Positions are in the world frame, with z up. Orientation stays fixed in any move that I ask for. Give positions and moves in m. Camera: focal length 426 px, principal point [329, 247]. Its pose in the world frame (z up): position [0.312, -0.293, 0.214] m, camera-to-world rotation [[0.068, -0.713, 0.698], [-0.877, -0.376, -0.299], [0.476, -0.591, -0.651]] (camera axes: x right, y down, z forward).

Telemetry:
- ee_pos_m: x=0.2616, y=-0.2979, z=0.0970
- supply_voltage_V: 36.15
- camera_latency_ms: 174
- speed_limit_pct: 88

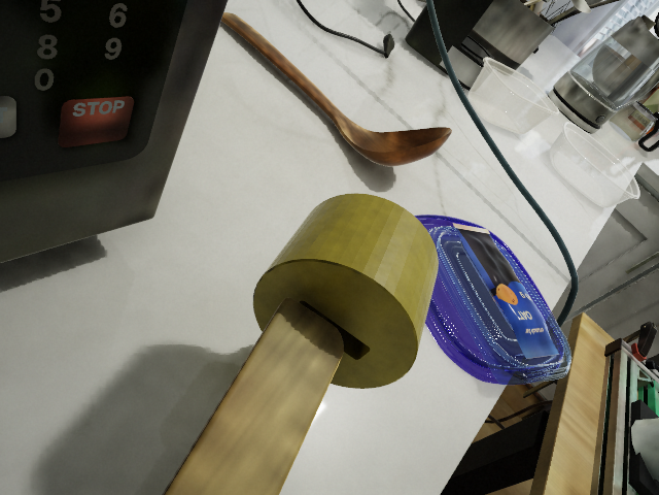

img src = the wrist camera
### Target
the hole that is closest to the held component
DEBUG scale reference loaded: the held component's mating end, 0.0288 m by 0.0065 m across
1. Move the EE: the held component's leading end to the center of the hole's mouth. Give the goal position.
x=0.2618, y=-0.3057, z=0.0924
